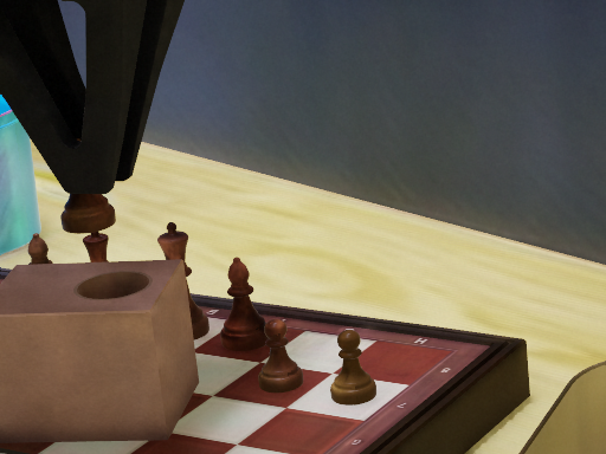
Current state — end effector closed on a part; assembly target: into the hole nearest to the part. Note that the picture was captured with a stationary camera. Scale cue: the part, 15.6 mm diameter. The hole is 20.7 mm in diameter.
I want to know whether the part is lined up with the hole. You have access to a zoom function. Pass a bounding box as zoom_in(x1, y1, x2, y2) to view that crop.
zoom_in(0, 130, 210, 340)
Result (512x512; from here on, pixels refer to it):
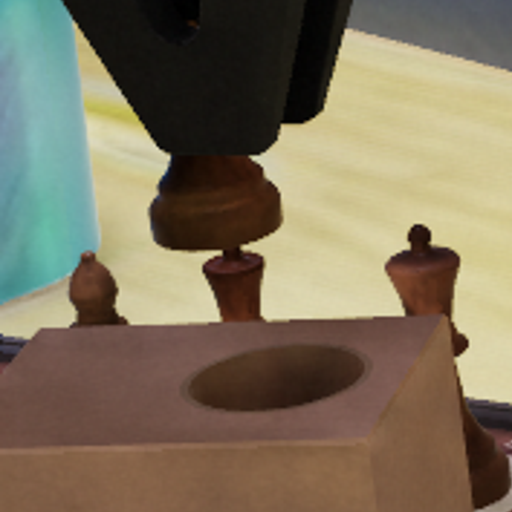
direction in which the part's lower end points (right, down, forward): [0.11, 0.94, 0.31]
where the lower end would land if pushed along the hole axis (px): (236, 353)
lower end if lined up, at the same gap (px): (259, 254)
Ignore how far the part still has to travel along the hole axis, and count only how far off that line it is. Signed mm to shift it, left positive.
-4 mm
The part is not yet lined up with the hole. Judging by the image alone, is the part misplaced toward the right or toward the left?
Toward the left
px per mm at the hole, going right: 8.7
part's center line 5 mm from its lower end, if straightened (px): (212, 191)
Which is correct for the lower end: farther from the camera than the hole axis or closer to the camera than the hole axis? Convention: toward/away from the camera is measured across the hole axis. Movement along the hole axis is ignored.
farther
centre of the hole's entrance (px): (276, 378)
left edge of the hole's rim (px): (187, 390)
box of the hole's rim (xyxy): [188, 345, 364, 410]
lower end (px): (218, 231)
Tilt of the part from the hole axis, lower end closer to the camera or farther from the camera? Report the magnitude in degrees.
1° closer
